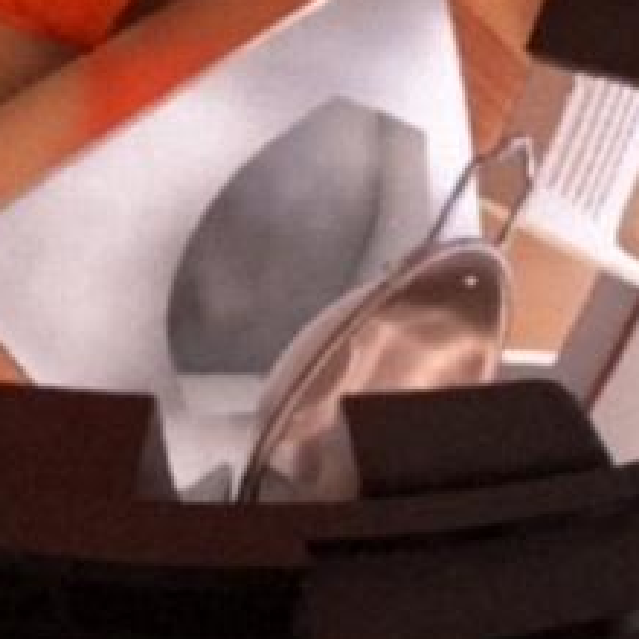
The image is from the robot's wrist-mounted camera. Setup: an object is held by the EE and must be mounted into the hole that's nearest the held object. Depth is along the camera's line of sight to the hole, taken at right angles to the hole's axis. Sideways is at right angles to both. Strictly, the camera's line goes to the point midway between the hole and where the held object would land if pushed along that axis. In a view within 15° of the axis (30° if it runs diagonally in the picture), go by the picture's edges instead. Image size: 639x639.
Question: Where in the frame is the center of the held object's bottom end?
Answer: [316, 373]
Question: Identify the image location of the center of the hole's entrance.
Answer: [315, 271]
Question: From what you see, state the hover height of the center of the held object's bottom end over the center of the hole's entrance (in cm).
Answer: 0.38 cm
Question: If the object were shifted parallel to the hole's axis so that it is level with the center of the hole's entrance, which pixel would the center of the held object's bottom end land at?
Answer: [307, 366]
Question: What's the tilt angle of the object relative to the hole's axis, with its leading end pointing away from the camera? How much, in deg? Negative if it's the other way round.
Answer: -1
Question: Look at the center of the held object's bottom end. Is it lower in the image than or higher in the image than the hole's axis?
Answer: Lower
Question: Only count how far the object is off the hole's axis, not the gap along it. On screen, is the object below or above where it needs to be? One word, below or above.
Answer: below
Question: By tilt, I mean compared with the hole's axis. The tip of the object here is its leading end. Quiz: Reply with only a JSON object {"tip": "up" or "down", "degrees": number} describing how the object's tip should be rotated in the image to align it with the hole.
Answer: {"tip": "up", "degrees": 4}
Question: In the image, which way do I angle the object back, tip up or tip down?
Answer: Tip up
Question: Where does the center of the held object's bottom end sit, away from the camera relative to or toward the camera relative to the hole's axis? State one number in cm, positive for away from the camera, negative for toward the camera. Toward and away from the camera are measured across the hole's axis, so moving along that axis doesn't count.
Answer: 2.38
